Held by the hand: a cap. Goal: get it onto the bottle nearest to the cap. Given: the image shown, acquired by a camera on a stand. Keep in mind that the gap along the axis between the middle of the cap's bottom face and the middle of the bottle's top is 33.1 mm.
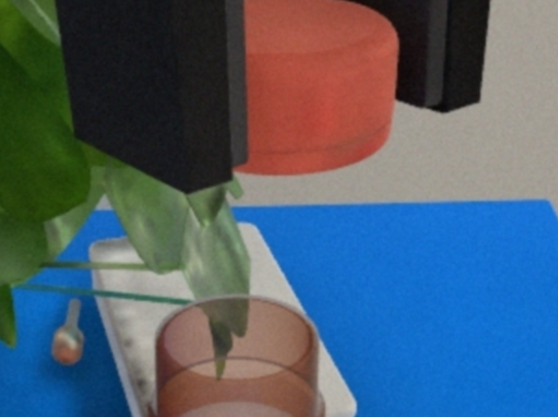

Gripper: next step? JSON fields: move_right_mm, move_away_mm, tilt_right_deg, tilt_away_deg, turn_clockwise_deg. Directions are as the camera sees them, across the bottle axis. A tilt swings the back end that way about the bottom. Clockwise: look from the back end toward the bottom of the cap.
{"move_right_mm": -5.8, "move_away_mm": -0.7, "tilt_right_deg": 1, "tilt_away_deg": -2, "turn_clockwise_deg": 0}
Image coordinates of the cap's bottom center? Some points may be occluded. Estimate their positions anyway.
(281, 132)
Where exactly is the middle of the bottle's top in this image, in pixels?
(236, 336)
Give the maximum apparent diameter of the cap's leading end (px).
217 px
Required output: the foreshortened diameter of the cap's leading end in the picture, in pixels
82 px
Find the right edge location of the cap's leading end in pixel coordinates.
(390, 131)
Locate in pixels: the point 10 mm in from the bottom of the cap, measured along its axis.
(282, 61)
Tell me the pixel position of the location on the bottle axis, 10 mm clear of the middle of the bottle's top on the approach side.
(237, 280)
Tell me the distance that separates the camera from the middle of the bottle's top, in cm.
18.7 cm
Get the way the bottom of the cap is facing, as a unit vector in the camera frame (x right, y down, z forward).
[0.05, 0.82, 0.57]
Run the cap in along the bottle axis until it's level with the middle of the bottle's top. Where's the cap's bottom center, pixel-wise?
(274, 334)
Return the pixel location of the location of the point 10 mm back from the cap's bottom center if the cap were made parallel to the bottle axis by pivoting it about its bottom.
(283, 62)
